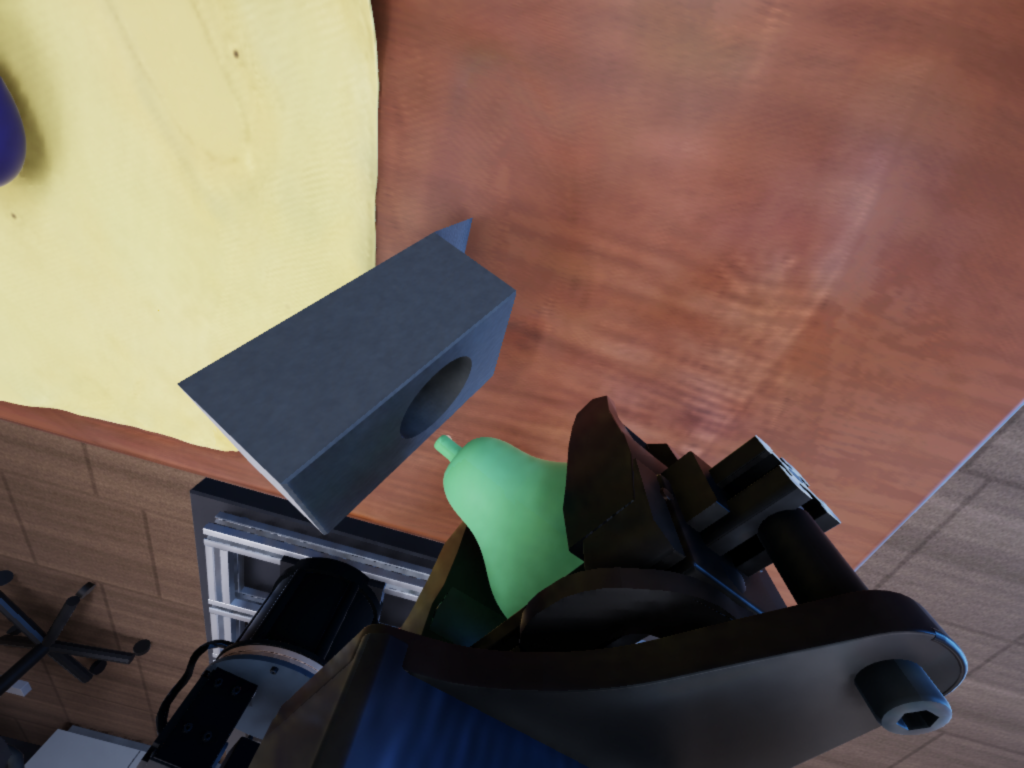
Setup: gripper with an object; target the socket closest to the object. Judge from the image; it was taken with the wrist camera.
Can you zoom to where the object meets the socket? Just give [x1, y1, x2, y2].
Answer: [240, 240, 620, 620]
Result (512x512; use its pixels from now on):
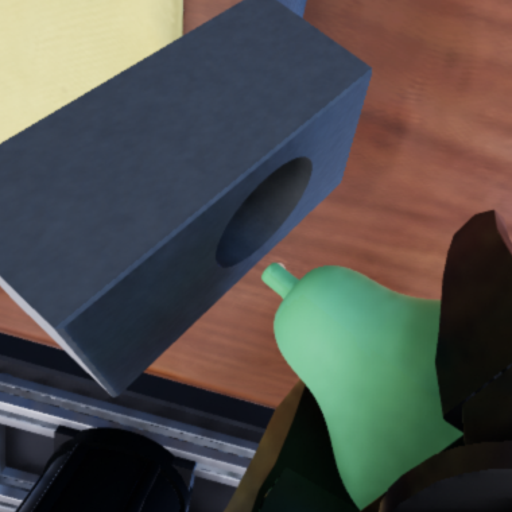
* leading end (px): (267, 269)
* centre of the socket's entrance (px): (266, 213)
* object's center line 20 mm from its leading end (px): (348, 337)
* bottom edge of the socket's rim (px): (219, 267)
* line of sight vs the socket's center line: 72°
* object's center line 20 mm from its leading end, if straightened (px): (348, 337)
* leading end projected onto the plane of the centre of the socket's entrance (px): (237, 244)

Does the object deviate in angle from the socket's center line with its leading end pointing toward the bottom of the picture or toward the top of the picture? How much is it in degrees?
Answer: 0°

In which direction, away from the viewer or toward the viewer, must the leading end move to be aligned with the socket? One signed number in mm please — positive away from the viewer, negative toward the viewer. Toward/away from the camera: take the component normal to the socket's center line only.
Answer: 0.7
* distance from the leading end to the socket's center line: 8.2 mm
